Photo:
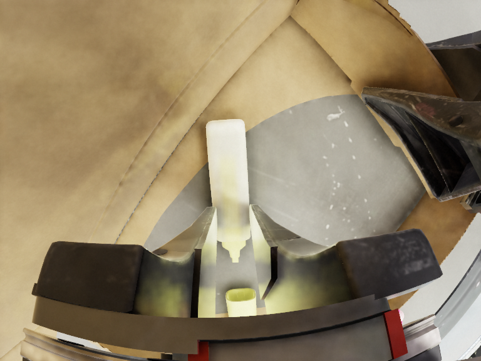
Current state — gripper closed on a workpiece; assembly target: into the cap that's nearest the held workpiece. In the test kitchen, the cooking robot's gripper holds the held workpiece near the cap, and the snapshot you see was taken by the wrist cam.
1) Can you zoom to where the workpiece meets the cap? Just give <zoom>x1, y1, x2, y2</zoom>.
<zoom>180, 190, 310, 320</zoom>
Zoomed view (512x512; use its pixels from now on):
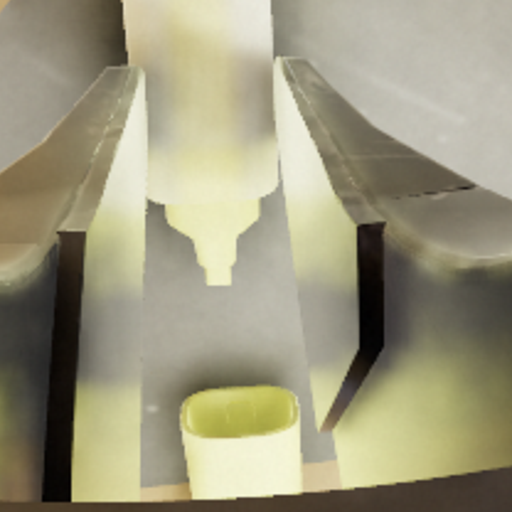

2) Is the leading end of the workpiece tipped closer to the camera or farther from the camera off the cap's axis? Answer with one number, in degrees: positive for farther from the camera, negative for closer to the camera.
2.9

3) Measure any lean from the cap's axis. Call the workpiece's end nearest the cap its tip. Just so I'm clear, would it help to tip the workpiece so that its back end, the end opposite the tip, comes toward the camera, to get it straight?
No

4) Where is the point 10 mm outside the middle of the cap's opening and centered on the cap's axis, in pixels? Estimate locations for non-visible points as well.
[236, 375]

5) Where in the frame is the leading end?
[218, 283]

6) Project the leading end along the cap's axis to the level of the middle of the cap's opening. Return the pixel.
[230, 403]

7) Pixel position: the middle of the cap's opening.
[239, 411]

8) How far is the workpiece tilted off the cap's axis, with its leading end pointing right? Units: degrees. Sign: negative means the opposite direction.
-0.5

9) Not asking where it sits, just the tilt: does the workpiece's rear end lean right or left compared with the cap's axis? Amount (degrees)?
right, 0.5°

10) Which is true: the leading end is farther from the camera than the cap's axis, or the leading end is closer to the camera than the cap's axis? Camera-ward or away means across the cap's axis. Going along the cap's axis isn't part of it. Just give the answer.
farther

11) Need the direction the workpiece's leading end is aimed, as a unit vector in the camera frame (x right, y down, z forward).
[0.05, 0.95, 0.31]

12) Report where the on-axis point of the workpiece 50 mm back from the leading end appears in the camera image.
[199, 37]

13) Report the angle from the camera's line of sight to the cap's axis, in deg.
47.2°
